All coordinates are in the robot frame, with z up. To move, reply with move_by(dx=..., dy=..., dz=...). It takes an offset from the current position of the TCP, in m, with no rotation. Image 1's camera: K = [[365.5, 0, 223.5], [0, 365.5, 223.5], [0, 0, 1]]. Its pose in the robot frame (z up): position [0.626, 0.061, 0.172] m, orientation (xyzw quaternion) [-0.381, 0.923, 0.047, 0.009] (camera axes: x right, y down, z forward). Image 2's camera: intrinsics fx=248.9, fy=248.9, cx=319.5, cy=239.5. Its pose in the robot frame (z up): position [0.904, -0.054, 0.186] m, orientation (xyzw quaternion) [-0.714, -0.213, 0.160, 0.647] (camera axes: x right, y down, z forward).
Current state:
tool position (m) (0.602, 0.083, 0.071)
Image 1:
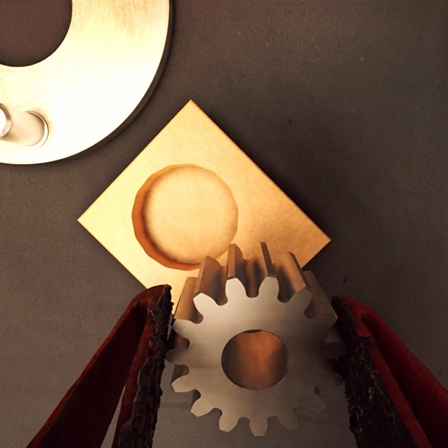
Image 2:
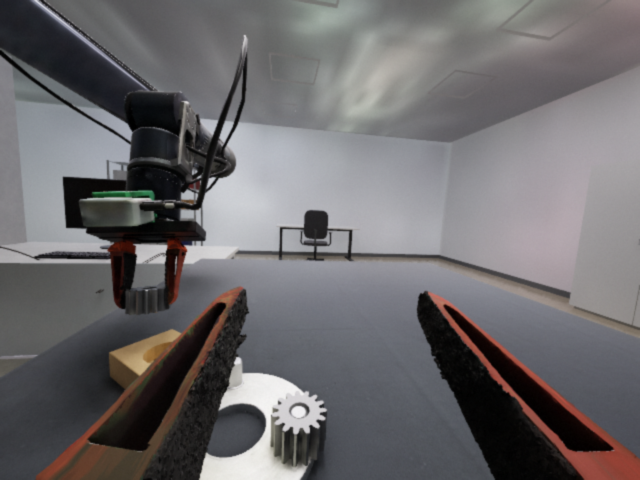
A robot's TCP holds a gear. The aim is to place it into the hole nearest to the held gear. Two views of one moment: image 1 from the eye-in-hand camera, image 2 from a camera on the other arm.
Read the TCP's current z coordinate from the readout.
0.071
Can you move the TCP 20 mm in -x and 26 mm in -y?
move_by(dx=-0.020, dy=-0.026, dz=0.000)
